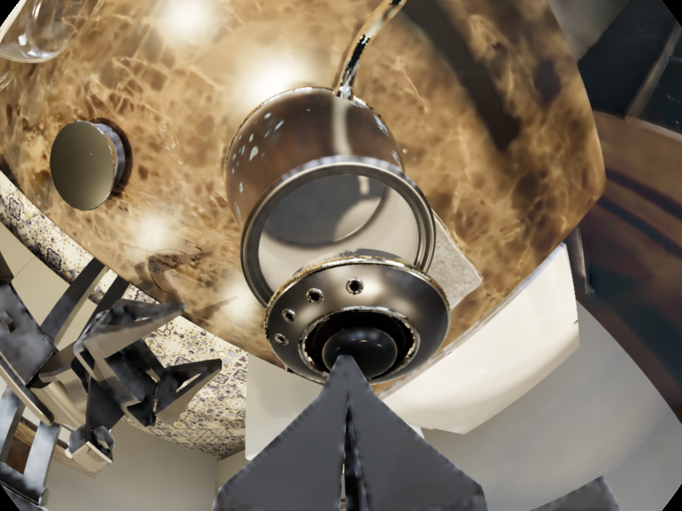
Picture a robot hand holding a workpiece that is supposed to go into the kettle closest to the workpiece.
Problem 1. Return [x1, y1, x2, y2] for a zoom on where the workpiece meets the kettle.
[160, 90, 520, 450]
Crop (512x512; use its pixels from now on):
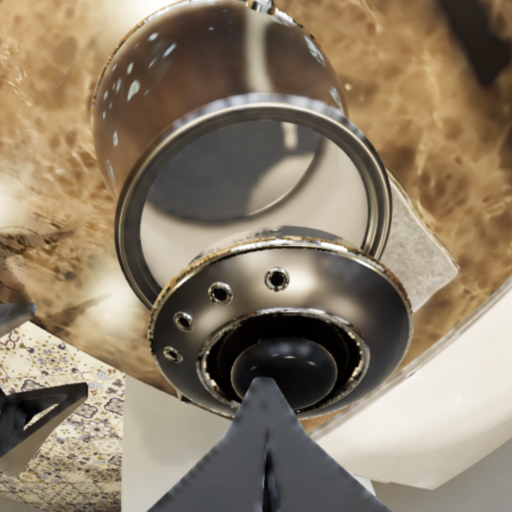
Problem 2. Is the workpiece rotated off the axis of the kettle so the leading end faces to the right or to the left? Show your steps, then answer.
Leading end at (280, 317)
20 mm back along its center line: (283, 365)
If it were straight, that would be at (295, 363)
The difference has a component of 12.1 px to the left
At about 3.51 px/mm, that's 12.1 / 3.51 = 3.4 mm
Its back end leans asin(3.4 / 20) = 10° that way, so its leading end points to the right
So: Right
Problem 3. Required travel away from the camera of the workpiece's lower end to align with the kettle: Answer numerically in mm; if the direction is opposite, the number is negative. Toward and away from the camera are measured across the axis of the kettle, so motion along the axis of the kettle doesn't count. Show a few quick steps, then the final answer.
Leading end at (280, 317), kettle at (262, 243)
Gap along the axis ≈ 12.2 mm
Pushed straight in, it lands at (272, 293)
Its miss has a component of 51.1 px further from the camera
Scale that way ≈ 2.4 px/mm
Offset = 51.1 / 2.4 = 21.3 mm
So: -21.3
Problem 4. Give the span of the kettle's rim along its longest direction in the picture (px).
263 px
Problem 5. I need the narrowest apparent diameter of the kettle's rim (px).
223 px
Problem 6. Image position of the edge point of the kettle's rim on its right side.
(385, 200)
